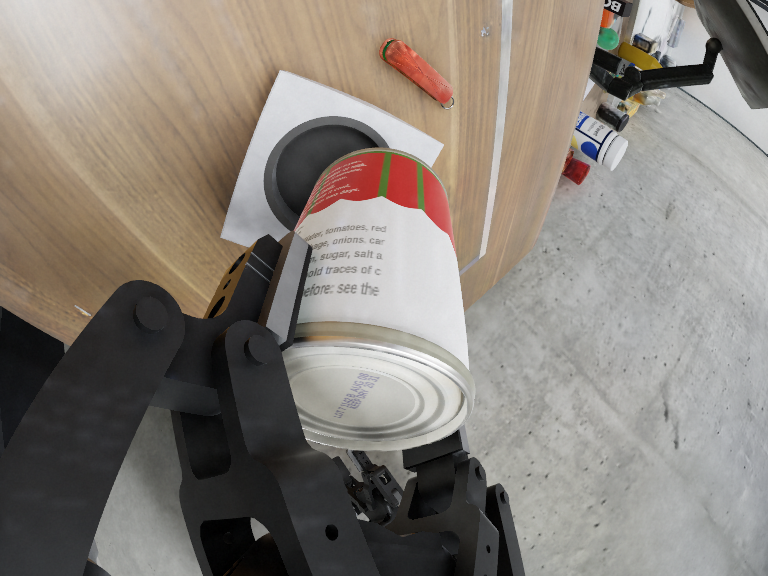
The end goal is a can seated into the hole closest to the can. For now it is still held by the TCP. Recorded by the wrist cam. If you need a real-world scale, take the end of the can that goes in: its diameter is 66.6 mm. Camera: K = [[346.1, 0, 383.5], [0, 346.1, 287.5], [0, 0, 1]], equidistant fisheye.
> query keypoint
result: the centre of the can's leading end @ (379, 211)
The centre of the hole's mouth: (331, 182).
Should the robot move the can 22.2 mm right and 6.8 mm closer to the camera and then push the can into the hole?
Not yet. That move goes the wrong way. Swing the can's back end 13 degrees right and 8 degrees closer to the camera, pivoting on its leading end. Shift the can 22.2 mm left and 6.8 mm closer to the camera. Then push it straight in.
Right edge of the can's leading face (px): (449, 207)
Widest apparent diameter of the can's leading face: 137 px
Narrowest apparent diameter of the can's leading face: 116 px
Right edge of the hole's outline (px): (389, 171)
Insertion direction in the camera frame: [-0.14, -0.56, 0.82]
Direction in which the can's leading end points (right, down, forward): [0.07, -0.70, 0.71]
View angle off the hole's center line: 17 degrees
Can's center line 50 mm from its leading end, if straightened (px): (398, 262)
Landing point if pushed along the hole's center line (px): (370, 186)
